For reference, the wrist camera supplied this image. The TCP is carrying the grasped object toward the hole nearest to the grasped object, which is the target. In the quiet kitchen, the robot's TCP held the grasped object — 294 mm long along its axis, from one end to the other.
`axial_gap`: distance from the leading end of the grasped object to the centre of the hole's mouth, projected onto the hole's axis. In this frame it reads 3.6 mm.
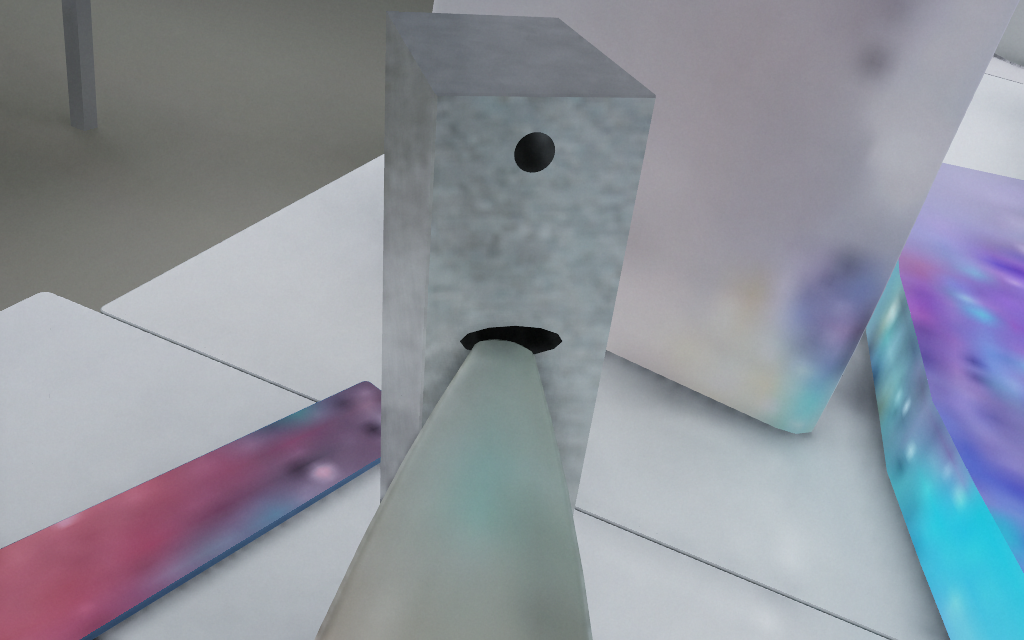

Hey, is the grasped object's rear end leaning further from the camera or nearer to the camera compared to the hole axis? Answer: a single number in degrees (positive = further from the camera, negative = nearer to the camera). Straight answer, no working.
-10

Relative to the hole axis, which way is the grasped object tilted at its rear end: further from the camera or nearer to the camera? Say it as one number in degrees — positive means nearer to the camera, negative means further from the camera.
10

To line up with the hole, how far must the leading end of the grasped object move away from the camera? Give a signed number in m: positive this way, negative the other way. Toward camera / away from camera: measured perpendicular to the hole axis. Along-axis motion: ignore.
0.003

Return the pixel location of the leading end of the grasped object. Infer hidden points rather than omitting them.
(505, 345)

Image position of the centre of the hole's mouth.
(512, 341)

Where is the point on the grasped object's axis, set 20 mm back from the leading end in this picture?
(488, 458)

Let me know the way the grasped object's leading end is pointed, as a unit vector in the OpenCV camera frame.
[0.08, -0.51, 0.85]

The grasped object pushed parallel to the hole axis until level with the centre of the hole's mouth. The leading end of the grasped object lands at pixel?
(497, 328)
